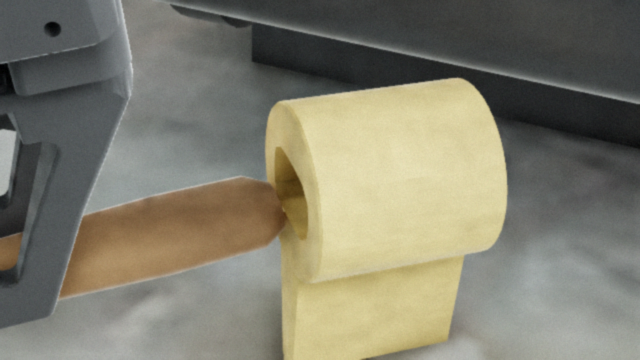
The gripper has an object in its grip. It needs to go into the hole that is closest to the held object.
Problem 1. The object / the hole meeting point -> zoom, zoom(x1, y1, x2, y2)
zoom(0, 20, 340, 360)
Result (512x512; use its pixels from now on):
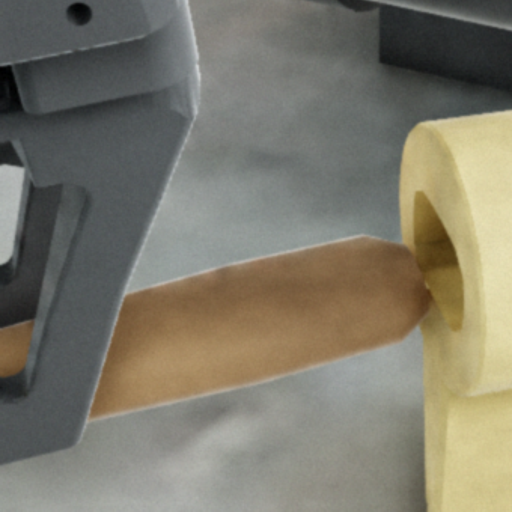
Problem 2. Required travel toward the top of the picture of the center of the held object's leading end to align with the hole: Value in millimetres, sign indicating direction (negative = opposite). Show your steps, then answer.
Leading end at (416, 278), hole at (437, 260)
Gap along the axis ≈ 0.8 mm
Pushed straight in, it lands at (421, 277)
Its miss has a component of 14.3 px toward the bottom of the picture
Scale that way ≈ 6.24 px/mm
Offset = 14.3 / 6.24 = 2.3 mm
Final answer: +2.3
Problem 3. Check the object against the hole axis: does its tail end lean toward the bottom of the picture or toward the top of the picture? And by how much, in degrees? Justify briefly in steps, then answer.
Leading end at (416, 278)
30 mm back along its center line: (237, 324)
If it were straight, that would be at (234, 307)
The difference has a component of 16.6 px toward the bottom of the picture
At about 6.3 px/mm, that's 16.6 / 6.3 = 2.6 mm
Its tail end leans asin(2.6 / 30) = 5° that way, so its leading end points toward the top of the picture
Final answer: Down, 5°
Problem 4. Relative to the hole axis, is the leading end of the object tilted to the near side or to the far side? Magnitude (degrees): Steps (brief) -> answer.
If it were straight, the object would be seen about 76° from end-on
It's seen about 80° from end-on
Its tail end leans 80 - 76 = 4° to the far side, so its leading end points to the near side
Final answer: Near side, 4°
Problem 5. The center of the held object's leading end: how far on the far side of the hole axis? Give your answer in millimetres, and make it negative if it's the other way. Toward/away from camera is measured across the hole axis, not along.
+12.0
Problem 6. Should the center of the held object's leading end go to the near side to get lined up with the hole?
Yes
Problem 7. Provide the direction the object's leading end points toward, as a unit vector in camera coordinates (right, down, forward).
[0.94, -0.24, 0.23]
